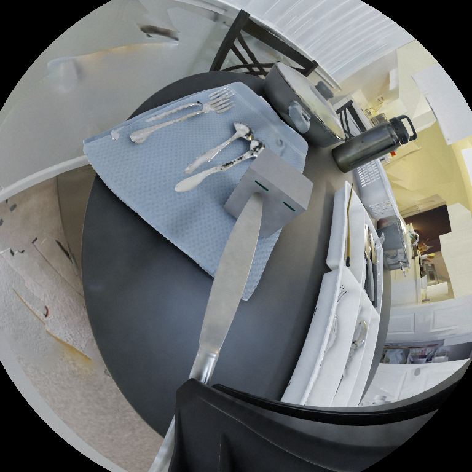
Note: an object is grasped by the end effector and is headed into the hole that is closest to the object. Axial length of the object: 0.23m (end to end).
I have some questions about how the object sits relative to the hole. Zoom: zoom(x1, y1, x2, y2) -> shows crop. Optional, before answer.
zoom(210, 150, 310, 250)
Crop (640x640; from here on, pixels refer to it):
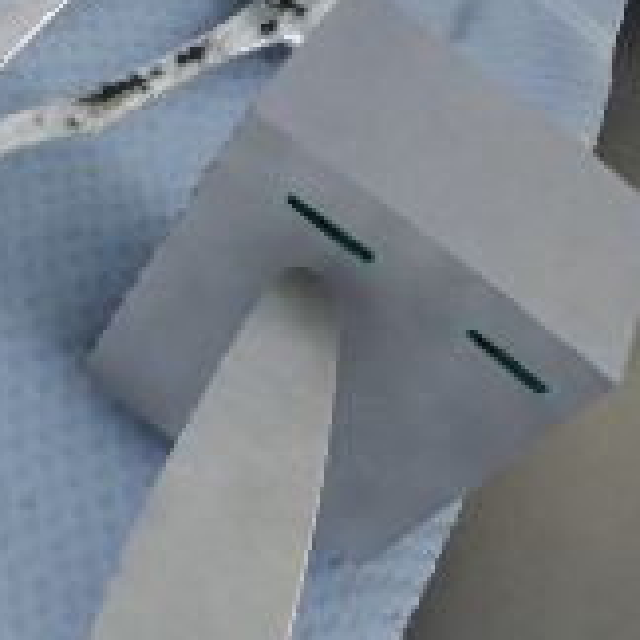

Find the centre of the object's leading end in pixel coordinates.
[312, 272]

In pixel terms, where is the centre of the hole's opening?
[330, 229]

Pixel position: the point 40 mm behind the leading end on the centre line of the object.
[241, 503]

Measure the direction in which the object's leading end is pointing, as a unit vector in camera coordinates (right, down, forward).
[0.26, -0.73, 0.63]

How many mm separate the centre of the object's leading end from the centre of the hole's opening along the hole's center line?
2.6 mm

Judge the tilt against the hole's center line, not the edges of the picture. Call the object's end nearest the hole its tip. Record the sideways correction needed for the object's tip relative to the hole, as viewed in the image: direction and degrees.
Right, 8°

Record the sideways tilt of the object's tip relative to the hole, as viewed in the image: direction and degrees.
Left, 8°

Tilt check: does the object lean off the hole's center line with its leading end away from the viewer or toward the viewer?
away

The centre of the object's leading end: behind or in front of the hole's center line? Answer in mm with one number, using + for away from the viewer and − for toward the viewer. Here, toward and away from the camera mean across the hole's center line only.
+5.3
